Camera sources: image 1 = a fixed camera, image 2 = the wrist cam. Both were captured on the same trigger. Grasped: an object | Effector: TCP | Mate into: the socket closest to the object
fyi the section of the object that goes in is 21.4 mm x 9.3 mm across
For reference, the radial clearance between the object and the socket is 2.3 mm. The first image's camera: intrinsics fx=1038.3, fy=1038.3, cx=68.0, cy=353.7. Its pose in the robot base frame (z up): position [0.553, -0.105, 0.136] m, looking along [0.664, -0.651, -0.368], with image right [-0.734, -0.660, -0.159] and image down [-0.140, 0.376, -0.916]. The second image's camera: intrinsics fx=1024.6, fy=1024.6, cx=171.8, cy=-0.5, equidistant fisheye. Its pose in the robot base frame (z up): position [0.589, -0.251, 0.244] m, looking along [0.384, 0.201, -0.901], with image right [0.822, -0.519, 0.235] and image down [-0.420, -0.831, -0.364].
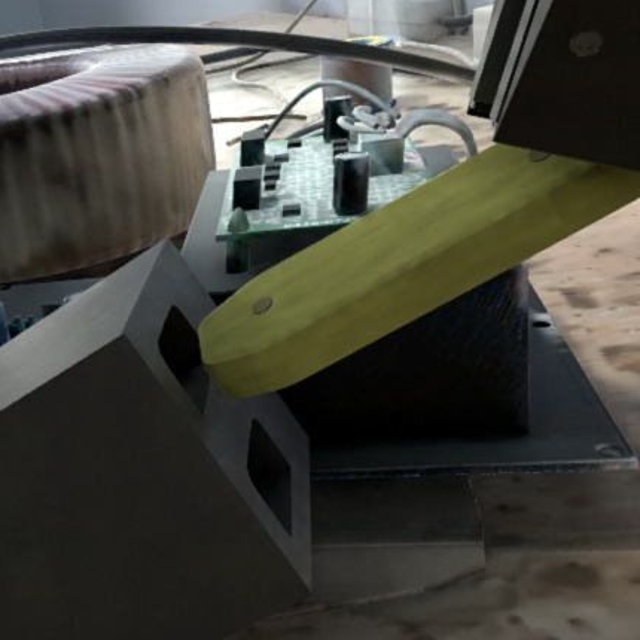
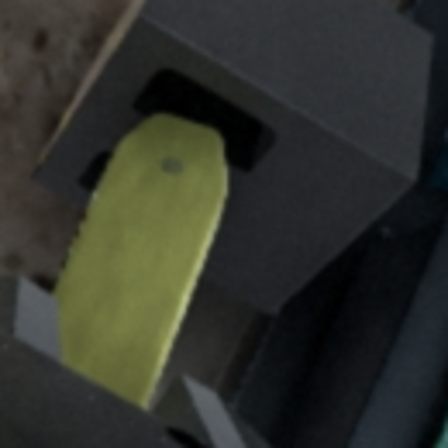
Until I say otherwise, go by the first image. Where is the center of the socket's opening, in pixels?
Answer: [186, 353]
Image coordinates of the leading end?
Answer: [208, 361]
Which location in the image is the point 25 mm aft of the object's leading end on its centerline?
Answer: [341, 291]
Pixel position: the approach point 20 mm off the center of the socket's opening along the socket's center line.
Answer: [286, 293]
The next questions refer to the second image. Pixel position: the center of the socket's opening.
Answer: [206, 120]
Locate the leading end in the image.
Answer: [186, 133]
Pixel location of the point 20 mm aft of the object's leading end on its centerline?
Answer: [154, 210]
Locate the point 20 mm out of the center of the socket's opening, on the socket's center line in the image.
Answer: [178, 193]
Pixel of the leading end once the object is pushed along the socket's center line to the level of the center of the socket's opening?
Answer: [190, 123]
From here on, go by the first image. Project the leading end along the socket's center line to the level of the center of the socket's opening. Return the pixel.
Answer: [194, 370]
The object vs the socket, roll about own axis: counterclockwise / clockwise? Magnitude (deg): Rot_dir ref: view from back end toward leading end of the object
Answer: 19.3° counterclockwise
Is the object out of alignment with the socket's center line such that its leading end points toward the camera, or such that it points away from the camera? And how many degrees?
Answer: 0.8° toward
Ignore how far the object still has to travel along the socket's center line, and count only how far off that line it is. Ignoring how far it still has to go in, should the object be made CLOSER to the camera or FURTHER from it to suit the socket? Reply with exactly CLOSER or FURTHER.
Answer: FURTHER
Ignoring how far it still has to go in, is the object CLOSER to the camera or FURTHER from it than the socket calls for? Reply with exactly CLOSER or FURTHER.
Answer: CLOSER
